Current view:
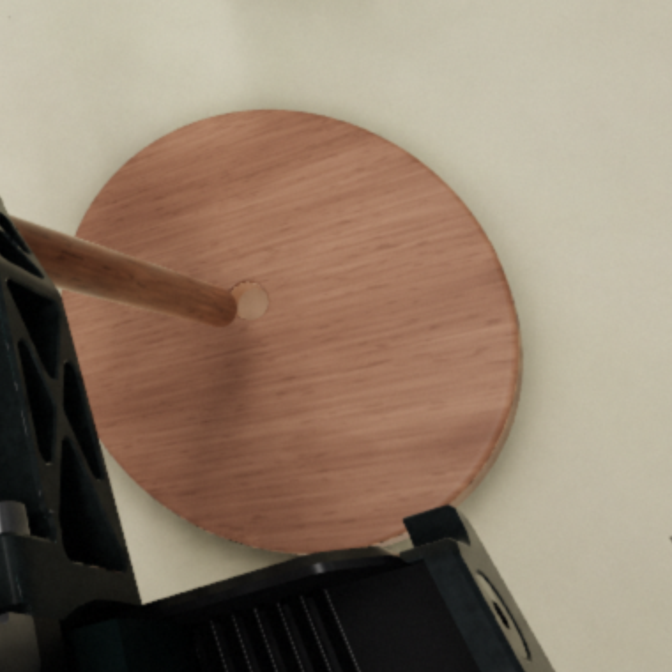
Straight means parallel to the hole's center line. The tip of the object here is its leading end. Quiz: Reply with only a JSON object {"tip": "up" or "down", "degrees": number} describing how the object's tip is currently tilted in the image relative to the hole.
{"tip": "up", "degrees": 7}
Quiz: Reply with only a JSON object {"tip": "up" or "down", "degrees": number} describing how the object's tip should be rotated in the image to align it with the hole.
{"tip": "down", "degrees": 7}
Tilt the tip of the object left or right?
Left
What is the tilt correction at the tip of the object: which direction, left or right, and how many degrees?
Left, 5°
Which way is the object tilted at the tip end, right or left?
Right
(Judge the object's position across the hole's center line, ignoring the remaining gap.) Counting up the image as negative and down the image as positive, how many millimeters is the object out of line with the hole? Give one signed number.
+10.9 mm
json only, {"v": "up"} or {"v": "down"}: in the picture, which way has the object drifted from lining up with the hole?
{"v": "down"}
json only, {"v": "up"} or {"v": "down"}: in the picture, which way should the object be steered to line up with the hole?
{"v": "up"}
